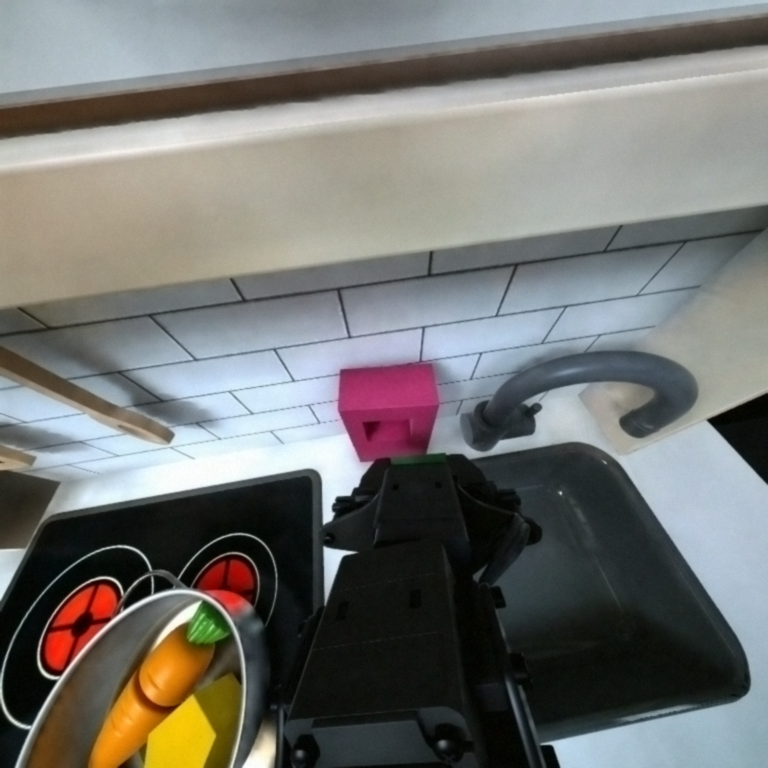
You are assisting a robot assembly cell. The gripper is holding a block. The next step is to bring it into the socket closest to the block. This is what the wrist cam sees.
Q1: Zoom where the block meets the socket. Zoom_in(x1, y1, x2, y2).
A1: zoom_in(320, 330, 520, 530)
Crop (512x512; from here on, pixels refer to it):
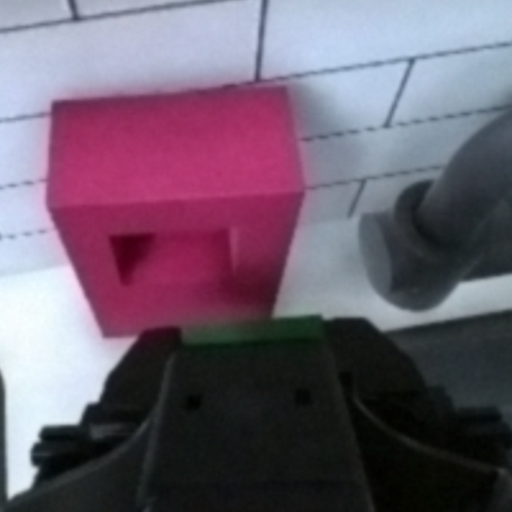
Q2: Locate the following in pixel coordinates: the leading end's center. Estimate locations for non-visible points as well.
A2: (252, 325)
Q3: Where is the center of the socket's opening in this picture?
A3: (176, 259)
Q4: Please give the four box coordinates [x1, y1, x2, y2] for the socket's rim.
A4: [108, 227, 239, 285]
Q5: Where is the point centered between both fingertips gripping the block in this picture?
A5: (255, 356)
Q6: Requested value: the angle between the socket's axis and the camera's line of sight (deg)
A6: 67°
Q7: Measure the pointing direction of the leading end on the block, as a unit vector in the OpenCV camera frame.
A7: [-0.06, -0.93, 0.36]
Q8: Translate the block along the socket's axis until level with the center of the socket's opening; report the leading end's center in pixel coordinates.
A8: (242, 249)
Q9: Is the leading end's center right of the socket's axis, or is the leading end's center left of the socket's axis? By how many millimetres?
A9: right, 21 mm
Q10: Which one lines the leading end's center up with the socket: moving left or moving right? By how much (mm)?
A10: left, 21 mm
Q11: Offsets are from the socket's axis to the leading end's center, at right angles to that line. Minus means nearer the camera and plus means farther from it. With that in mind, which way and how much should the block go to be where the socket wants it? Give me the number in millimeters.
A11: +3 mm
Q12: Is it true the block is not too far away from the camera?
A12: Yes
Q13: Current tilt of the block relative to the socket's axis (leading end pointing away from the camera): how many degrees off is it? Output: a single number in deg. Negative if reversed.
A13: -13
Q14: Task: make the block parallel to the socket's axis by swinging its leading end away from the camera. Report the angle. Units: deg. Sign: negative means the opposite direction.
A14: +13
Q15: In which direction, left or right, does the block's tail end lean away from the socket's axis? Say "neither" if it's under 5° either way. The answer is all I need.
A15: neither
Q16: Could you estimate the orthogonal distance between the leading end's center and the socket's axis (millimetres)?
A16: 21 mm
